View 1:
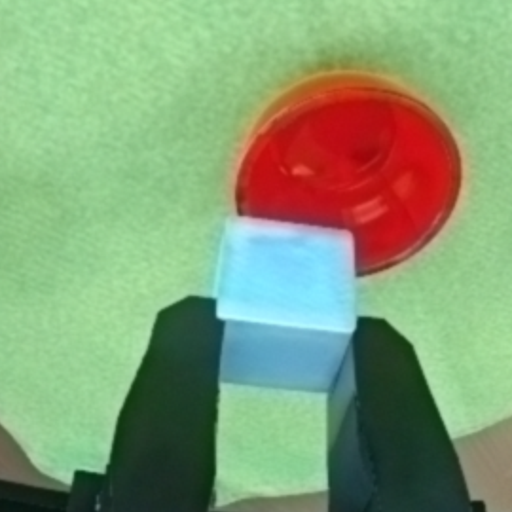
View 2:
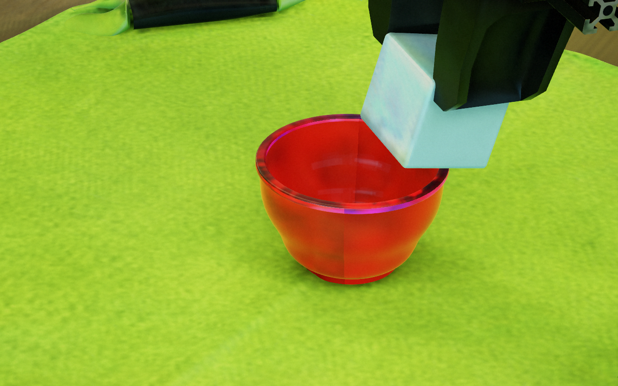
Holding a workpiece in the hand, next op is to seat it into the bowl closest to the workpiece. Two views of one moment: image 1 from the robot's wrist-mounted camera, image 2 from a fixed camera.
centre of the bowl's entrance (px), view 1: (351, 192)
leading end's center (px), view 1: (280, 258)
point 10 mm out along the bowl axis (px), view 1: (360, 222)
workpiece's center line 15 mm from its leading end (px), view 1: (278, 321)
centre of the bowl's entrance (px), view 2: (352, 158)
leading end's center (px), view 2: (421, 143)
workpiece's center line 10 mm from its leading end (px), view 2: (434, 107)
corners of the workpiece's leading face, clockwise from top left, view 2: (357, 116), (438, 118), (486, 170), (403, 170)
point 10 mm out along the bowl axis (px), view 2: (353, 122)
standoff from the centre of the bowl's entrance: 8.6 mm
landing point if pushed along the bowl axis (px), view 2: (419, 174)
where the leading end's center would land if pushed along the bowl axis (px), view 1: (276, 232)
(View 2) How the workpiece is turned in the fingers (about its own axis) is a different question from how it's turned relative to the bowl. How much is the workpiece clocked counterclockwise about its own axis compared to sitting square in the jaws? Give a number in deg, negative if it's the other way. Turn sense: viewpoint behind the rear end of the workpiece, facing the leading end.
-1
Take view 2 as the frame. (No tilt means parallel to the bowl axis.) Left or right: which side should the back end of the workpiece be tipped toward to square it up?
Left
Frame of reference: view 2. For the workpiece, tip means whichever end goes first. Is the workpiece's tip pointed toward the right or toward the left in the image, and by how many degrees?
Toward the left, 14°
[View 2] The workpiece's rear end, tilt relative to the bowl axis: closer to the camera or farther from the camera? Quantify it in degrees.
2° farther
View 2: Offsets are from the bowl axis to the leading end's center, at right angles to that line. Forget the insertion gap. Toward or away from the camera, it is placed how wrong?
Too much toward the camera
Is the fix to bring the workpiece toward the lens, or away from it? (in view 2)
Away from the lens, 6.6 mm.
